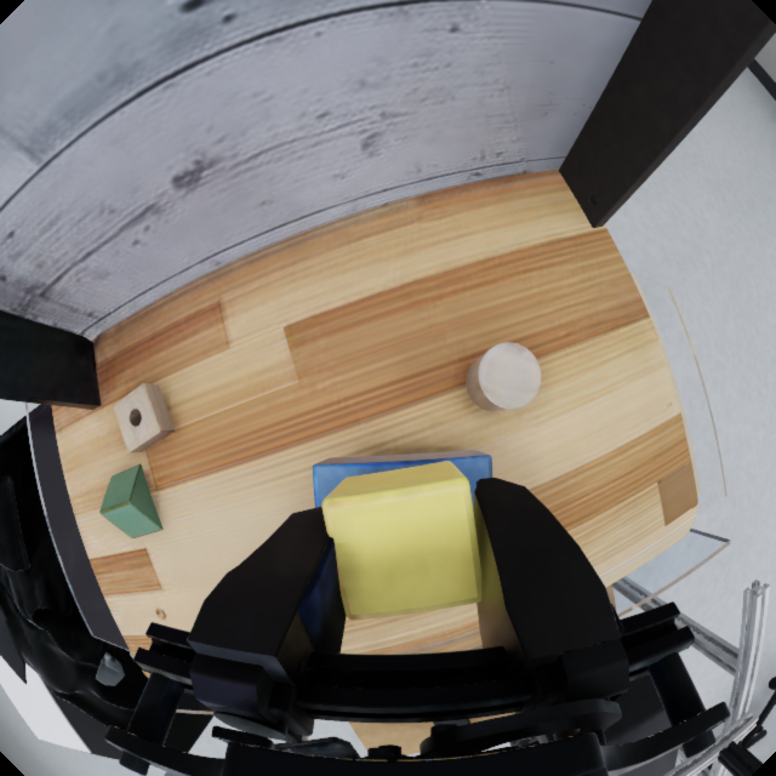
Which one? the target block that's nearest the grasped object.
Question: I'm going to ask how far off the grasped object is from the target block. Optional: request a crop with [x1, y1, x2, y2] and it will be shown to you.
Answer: [230, 360, 520, 650]
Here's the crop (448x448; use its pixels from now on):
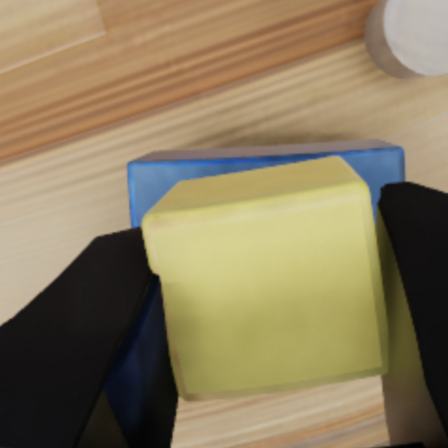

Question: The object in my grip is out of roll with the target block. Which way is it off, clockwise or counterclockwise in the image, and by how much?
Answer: Counterclockwise, by 6.5°.

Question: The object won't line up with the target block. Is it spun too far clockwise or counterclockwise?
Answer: It's spun 6.5° too far counterclockwise.

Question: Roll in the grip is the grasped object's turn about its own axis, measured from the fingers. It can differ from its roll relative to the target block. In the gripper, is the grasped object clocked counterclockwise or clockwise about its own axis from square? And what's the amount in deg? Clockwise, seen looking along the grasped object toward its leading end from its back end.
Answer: 6.8° counterclockwise

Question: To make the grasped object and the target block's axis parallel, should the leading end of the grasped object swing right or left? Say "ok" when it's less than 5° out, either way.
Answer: ok

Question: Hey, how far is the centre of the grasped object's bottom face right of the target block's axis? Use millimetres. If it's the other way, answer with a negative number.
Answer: 0.4

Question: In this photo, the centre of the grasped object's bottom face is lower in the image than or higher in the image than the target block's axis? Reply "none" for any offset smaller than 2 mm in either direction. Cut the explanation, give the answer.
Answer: none
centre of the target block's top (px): (268, 221)
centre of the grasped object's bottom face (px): (271, 244)
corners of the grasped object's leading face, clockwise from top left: (175, 180), (341, 153), (363, 301), (204, 326)
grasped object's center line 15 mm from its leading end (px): (270, 270)
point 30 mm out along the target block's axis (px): (269, 261)
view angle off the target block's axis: 12.4°
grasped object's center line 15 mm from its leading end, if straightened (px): (272, 268)
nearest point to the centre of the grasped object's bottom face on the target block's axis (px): (269, 242)
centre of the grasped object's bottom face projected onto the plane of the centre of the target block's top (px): (270, 223)
